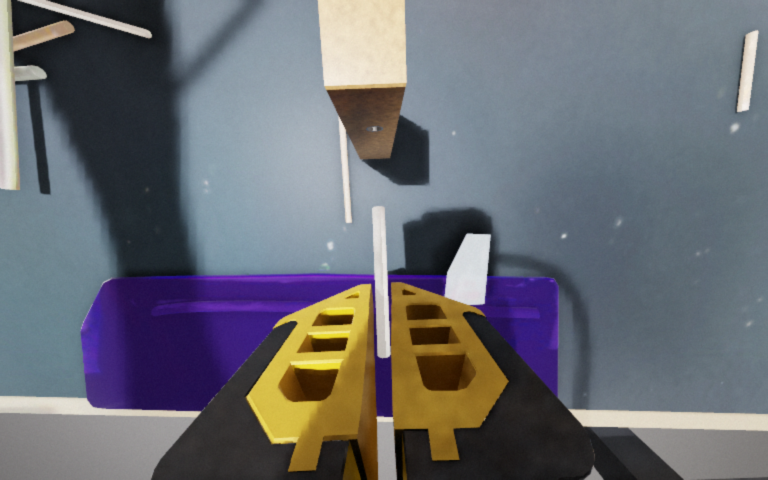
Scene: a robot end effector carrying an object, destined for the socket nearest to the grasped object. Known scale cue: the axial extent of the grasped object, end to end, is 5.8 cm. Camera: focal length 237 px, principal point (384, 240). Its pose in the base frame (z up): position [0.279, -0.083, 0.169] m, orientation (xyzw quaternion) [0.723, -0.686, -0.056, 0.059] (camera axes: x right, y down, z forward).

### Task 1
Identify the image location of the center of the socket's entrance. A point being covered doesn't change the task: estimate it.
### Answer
(374, 128)
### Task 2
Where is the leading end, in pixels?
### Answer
(378, 207)
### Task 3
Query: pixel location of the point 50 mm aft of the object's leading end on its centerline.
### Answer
(383, 335)
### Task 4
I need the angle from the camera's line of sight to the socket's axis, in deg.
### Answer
74°
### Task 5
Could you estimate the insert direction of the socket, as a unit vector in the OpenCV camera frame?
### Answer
[-0.04, -0.99, -0.16]
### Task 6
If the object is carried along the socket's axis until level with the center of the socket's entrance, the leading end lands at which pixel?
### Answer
(374, 124)
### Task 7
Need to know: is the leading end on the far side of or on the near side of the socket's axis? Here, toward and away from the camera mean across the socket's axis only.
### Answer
near side
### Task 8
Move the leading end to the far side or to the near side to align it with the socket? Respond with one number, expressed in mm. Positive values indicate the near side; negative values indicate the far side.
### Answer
-5.3
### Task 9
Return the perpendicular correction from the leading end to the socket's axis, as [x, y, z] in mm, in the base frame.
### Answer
[0.0, 0.2, -5.3]
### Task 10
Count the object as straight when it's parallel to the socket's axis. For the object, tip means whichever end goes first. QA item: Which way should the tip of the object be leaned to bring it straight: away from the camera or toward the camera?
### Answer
The tip should be leaned 13° toward the camera.
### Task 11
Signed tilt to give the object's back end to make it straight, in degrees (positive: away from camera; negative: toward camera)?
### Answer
+13°
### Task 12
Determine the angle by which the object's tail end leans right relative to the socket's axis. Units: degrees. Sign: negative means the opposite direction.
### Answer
0
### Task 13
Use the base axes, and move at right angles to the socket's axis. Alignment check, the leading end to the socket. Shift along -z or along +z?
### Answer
-z
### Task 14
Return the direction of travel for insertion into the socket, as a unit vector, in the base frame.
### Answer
[1.00, 0.09, 0.00]
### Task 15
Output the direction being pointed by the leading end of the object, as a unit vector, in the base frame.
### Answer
[0.97, 0.09, -0.23]
